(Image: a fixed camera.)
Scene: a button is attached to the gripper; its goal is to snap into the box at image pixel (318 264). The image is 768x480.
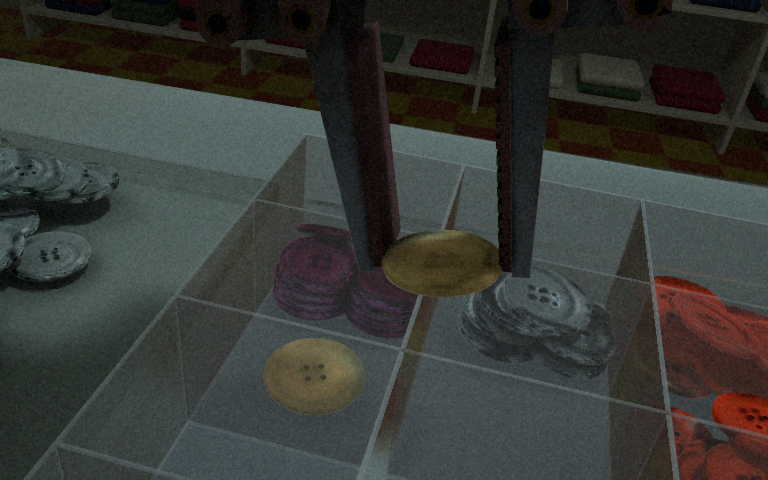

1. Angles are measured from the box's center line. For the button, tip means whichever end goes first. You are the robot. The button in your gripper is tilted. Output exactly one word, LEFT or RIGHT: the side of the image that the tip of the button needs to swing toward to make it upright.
LEFT
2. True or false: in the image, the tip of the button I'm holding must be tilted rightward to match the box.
False
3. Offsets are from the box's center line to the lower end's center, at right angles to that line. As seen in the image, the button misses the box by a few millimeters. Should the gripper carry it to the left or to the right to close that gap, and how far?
To the left, 31.4 mm
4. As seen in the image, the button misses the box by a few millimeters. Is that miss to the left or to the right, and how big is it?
To the right, 31.4 mm
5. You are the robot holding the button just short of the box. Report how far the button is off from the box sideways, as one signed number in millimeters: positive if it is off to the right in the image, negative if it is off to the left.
+31.4 mm
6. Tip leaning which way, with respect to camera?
Toward the camera.
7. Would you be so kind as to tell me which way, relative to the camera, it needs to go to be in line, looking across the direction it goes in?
Away from the camera
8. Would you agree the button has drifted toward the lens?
Yes
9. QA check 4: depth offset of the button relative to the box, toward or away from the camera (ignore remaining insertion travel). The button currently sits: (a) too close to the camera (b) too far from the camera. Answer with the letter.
a
